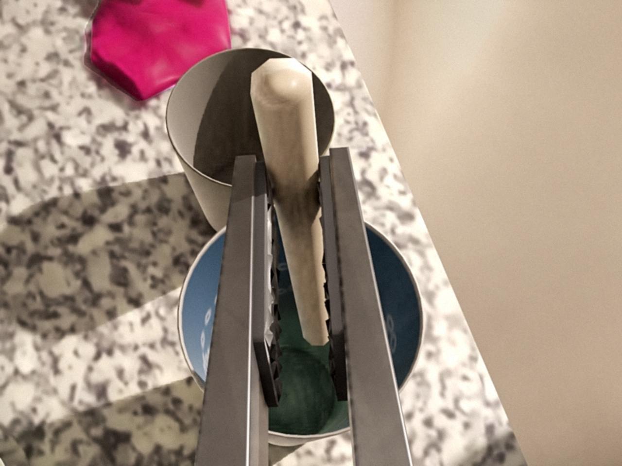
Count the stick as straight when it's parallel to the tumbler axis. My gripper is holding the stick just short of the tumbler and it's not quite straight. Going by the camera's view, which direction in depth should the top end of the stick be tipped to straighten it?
Away from the camera
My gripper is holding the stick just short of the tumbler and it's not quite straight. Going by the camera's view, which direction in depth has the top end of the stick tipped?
Toward the camera
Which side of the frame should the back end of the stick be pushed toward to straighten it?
Right
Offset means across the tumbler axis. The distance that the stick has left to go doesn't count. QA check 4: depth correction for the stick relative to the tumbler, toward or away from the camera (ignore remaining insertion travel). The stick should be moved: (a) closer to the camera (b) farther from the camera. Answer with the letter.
b
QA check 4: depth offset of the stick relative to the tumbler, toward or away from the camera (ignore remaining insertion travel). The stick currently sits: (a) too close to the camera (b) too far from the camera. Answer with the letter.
a
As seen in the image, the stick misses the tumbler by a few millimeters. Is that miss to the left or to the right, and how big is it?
To the right, 7.0 mm
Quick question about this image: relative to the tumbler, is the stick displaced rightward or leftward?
It's displaced rightward.
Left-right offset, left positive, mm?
-7.0 mm
